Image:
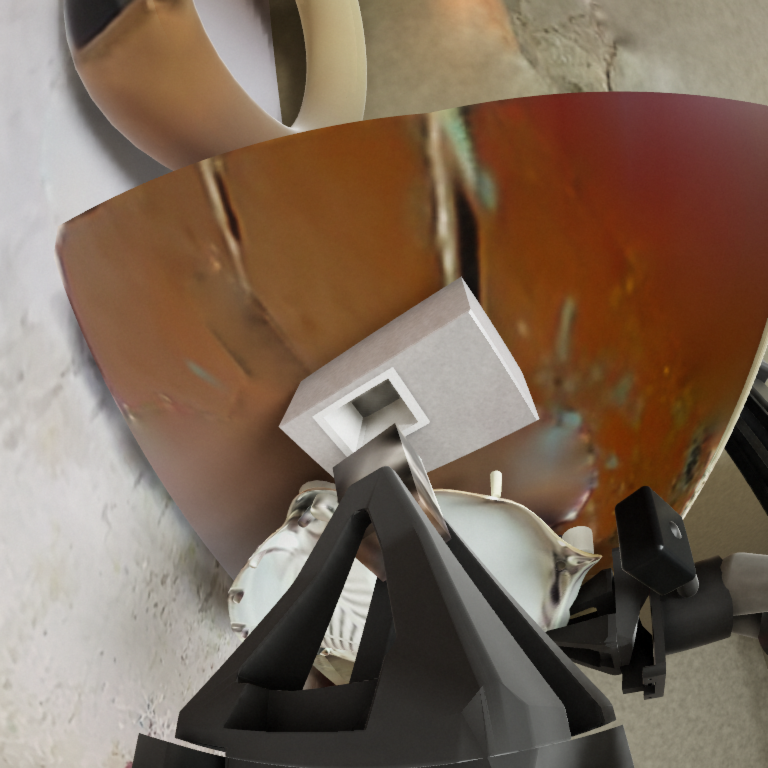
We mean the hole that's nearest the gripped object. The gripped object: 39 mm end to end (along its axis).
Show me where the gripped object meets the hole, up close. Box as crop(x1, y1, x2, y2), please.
crop(270, 330, 490, 550)
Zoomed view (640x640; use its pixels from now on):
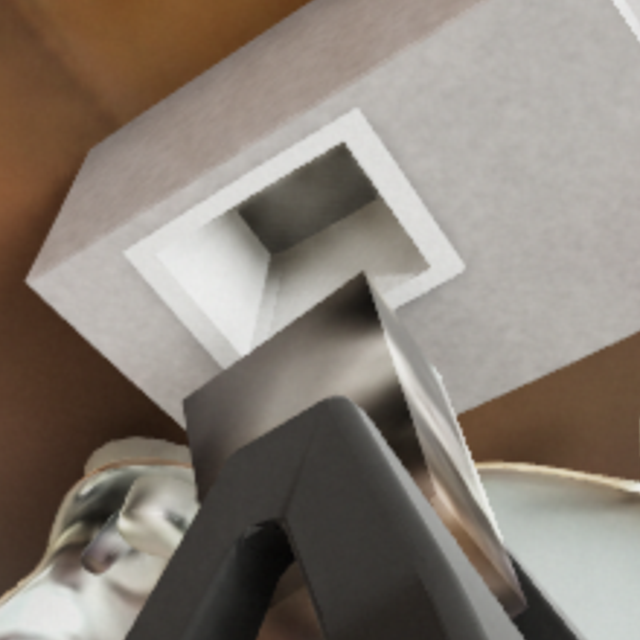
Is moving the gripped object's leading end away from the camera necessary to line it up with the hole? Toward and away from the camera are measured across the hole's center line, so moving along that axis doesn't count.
no
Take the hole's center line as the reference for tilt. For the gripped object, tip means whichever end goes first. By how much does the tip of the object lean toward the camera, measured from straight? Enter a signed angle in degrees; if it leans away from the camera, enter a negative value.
-11.9°
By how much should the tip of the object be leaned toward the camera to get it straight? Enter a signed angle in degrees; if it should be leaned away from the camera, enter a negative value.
11.9°
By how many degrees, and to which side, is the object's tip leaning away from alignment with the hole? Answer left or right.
10.3 degrees, left
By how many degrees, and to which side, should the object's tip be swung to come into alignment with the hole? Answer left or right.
10.3 degrees, right
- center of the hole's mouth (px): (292, 262)
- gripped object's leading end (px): (311, 388)
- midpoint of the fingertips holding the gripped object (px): (358, 482)
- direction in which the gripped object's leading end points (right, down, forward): [-0.11, -0.39, 0.91]
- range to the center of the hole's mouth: 13.9 cm
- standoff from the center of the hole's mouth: 0.017 m
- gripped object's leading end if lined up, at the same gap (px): (274, 353)
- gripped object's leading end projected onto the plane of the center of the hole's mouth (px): (326, 296)
